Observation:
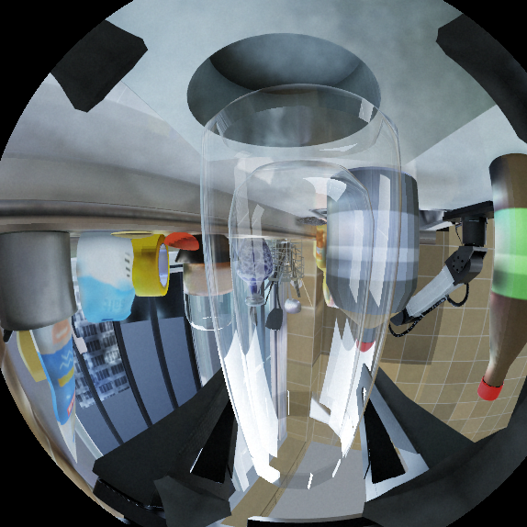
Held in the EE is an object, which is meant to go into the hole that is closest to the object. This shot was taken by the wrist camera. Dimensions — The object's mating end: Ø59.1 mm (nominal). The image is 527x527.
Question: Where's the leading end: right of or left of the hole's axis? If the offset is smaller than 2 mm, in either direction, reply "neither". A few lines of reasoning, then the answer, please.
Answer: Leading end at (299, 127), hole at (283, 108)
Gap along the axis ≈ 8.0 mm
Pushed straight in, it lands at (299, 108)
Its miss has a component of 16.1 px right
Scale that way ≈ 3.07 px/mm
Offset = 16.1 / 3.07 = 5.2 mm
Answer: right
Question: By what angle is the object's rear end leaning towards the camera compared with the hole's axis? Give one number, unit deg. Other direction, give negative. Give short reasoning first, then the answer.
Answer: If it were straight, the object would be seen about 58° from end-on
It's seen about 67° from end-on
Its rear end leans 67 - 58 = 9° away from the camera, so its leading end points towards the camera
Answer: -9
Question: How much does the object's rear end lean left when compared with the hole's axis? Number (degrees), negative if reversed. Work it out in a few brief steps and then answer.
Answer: Leading end at (299, 127)
50 mm back along its center line: (301, 282)
If it were straight, that would be at (299, 288)
The difference has a component of 3.0 px right
At about 3.24 px/mm, that's 3.0 / 3.24 = 0.9 mm
Its rear end leans asin(0.9 / 50) = 1° that way, so its leading end points left
Answer: -1
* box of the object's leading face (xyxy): [212, 80, 386, 151]
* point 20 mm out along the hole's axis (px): (282, 160)
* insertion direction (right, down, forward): [0.01, -1.00, -0.09]
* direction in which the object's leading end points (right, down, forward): [-0.01, -0.97, -0.24]
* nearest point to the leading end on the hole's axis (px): (283, 127)
